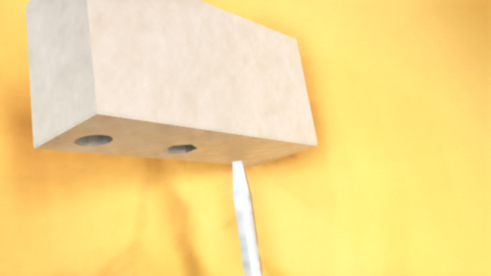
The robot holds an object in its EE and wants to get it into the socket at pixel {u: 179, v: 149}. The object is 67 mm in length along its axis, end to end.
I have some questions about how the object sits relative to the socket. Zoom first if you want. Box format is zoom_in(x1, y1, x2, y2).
zoom_in(110, 16, 370, 276)
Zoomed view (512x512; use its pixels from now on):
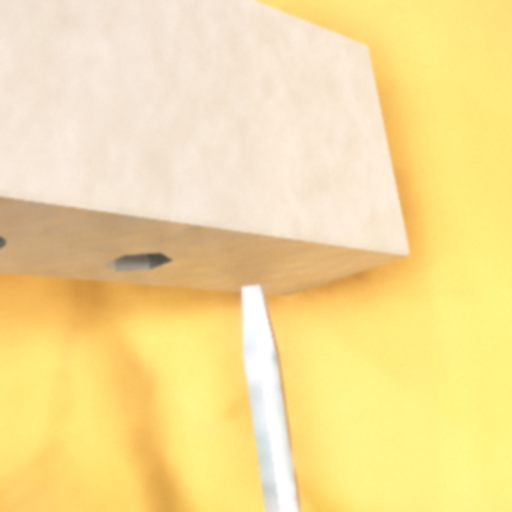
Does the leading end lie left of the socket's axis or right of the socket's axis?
right
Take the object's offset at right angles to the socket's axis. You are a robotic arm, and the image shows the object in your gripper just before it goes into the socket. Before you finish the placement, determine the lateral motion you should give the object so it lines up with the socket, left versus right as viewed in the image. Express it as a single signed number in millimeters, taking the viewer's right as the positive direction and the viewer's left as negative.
-12.8 mm
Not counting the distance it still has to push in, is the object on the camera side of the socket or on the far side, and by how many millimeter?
On the camera side, 4.2 mm.
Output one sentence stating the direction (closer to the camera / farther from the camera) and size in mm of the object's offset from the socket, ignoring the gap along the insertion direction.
The object is 4.2 mm closer to the camera.
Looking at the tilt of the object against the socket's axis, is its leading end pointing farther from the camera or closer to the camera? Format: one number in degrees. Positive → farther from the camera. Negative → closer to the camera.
-11.9
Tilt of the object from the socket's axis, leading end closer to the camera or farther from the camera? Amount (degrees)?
11.9 degrees closer
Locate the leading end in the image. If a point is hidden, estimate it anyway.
(251, 285)
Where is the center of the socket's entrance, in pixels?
(138, 262)
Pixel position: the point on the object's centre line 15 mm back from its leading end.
(270, 414)
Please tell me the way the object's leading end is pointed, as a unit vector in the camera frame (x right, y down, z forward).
[-0.14, -0.99, 0.05]
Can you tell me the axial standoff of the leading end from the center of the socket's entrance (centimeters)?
0.58
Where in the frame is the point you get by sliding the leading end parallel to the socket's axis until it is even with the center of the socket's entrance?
(243, 238)
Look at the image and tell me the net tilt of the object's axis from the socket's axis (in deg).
11.9
